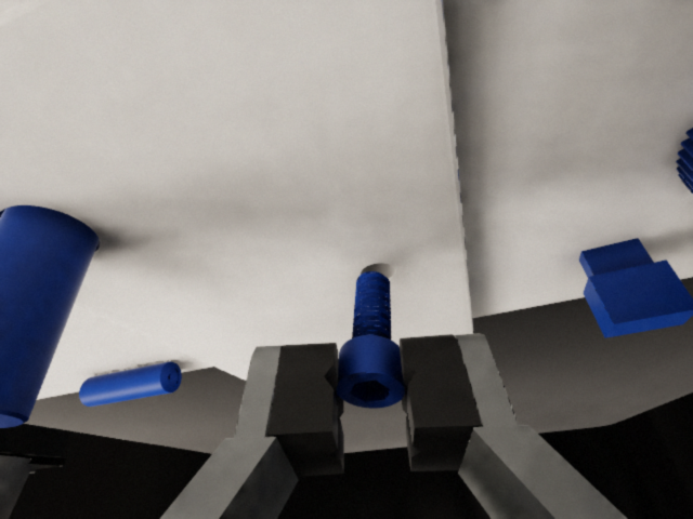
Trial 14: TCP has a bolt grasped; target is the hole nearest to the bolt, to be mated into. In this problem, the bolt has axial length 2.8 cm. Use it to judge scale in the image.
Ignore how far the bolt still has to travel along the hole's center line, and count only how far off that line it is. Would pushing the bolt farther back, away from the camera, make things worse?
No

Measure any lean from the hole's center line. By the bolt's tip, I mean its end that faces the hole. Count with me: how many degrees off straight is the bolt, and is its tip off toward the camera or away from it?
17 degrees, away from the camera.

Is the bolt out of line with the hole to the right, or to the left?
left

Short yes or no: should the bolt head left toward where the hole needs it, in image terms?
No

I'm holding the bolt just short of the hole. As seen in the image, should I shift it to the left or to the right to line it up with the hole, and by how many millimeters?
To the right, 2 mm

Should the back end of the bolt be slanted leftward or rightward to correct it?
It should be slanted rightward.

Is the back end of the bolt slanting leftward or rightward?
It slants leftward.
